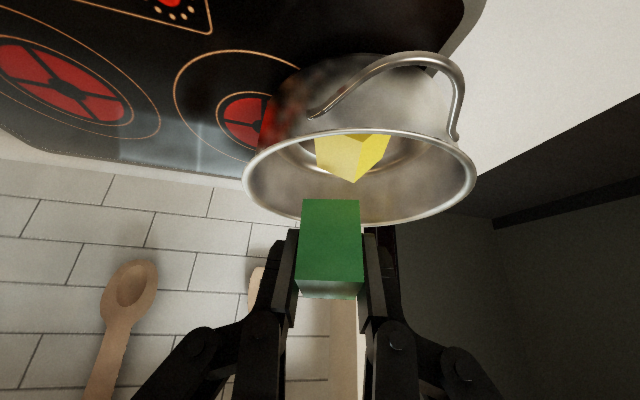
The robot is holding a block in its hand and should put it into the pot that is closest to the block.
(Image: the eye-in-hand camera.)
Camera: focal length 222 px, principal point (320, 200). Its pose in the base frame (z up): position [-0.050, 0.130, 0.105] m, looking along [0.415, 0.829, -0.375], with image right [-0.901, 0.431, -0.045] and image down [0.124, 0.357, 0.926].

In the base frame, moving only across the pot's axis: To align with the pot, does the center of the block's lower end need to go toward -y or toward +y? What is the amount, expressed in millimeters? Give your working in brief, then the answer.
Move to the right ≈ 11.2 mm, along [-0.94, 0.35, 0.00]
Move further from the camera ≈ 5.5 mm, along [0.35, 0.94, 0.00]
y: 11.2 × 0.35 + 5.5 × 0.94 = 9.1 mm
Answer: +y, 9.1 mm
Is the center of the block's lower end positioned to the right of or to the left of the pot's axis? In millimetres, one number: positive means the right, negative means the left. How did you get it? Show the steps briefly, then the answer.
Leading end at (330, 218), pot at (351, 199)
Gap along the axis ≈ 13.4 mm
Pushed straight in, it lands at (331, 195)
Its miss has a component of 19.8 px to the left
Scale that way ≈ 1.76 px/mm
Offset = 19.8 / 1.76 = 11.2 mm
Answer: -11.2
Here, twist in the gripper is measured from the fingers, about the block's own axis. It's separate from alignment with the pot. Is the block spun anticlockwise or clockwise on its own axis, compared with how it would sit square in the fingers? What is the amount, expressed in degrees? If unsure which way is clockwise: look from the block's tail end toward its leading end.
Anticlockwise, 2°
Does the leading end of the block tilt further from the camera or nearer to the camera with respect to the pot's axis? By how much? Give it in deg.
Further, 11°
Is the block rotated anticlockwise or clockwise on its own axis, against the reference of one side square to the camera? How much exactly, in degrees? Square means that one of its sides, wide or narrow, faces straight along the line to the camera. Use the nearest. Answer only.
0°
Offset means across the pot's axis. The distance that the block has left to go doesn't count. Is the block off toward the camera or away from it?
toward
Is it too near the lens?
Yes
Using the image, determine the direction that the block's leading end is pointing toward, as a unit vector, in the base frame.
[0.08, 0.18, -0.98]
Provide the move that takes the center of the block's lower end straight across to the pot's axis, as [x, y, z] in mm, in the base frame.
[-8.6, 9.1, 0.0]
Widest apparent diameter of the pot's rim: 222 px
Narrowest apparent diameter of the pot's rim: 91 px
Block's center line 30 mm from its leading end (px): (329, 275)
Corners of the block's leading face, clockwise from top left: (302, 198), (359, 199), (352, 234), (309, 232)
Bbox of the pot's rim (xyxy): [247, 134, 469, 226]
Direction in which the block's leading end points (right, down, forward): [0.05, -0.83, 0.55]
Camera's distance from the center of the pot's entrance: 13.0 cm
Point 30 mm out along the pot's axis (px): (351, 252)
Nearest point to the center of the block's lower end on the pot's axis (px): (351, 221)
